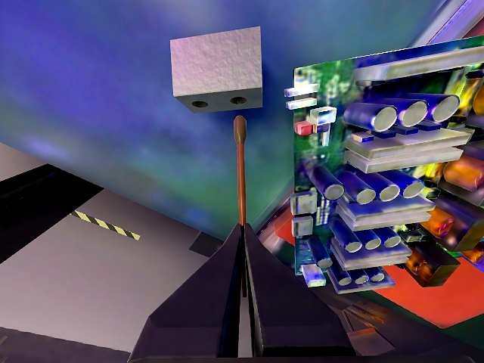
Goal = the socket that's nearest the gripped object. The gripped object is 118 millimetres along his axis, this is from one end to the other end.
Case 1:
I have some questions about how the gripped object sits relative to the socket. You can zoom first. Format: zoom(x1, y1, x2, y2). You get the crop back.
zoom(190, 80, 290, 180)
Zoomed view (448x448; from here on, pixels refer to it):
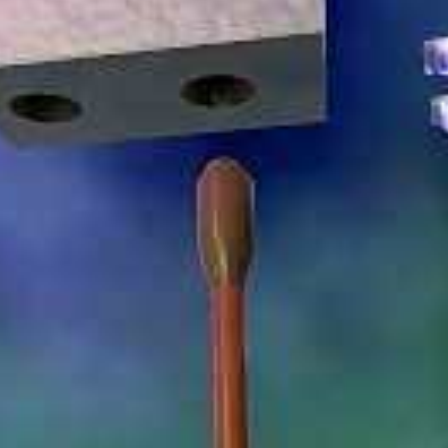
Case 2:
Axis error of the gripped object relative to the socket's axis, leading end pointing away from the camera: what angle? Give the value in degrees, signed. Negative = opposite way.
+10
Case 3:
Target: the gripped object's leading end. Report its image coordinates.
(224, 165)
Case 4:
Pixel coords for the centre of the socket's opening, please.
(218, 91)
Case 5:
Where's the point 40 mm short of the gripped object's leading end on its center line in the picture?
(231, 416)
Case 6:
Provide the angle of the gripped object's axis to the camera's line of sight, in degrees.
62°
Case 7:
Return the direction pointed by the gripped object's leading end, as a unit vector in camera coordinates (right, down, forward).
[-0.03, -0.99, 0.12]
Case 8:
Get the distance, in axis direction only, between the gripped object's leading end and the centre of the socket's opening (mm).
12.4 mm
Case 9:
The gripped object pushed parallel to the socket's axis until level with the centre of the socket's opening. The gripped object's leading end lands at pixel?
(221, 85)
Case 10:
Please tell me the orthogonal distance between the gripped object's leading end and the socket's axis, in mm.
2.4 mm
